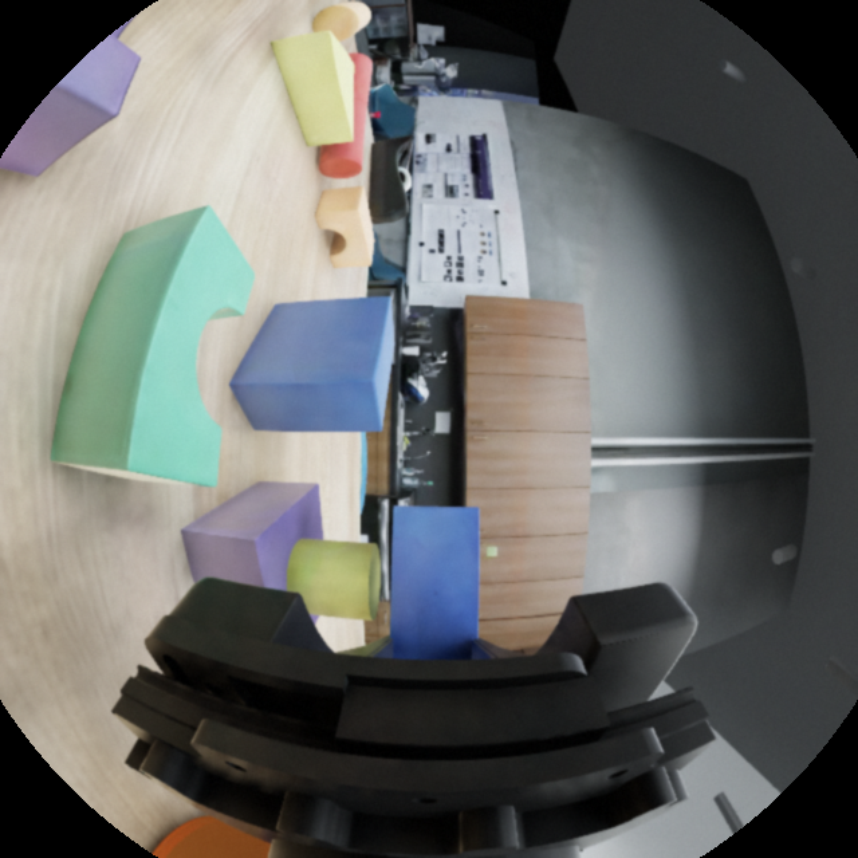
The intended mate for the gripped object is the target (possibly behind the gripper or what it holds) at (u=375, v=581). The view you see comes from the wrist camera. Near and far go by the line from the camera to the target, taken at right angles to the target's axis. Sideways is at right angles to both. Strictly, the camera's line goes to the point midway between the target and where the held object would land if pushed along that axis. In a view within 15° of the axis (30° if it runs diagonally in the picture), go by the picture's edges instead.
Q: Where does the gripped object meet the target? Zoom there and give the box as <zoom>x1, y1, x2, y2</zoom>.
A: <zoom>290, 450, 580, 740</zoom>
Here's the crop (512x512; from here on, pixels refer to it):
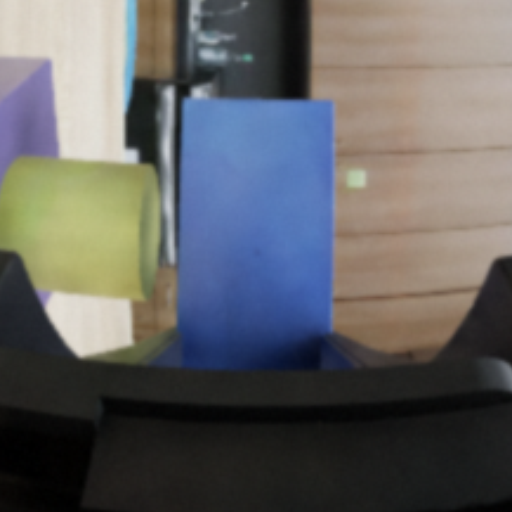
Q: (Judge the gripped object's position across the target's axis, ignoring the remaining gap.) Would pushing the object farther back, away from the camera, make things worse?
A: Yes
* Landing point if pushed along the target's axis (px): (158, 234)
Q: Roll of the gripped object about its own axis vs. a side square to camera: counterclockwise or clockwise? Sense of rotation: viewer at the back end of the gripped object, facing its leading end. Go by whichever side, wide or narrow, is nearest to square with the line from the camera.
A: Counterclockwise
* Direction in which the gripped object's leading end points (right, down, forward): [-1.00, -0.01, 0.02]
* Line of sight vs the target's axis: 81 deg
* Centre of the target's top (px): (151, 232)
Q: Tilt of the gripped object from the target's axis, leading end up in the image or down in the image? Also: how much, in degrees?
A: 1 deg up
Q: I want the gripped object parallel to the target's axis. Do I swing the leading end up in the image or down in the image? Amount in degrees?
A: 1 deg down
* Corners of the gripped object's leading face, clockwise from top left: (180, 95), (205, 118), (200, 324), (174, 403)
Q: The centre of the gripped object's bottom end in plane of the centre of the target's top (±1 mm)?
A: No
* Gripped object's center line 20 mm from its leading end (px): (260, 238)
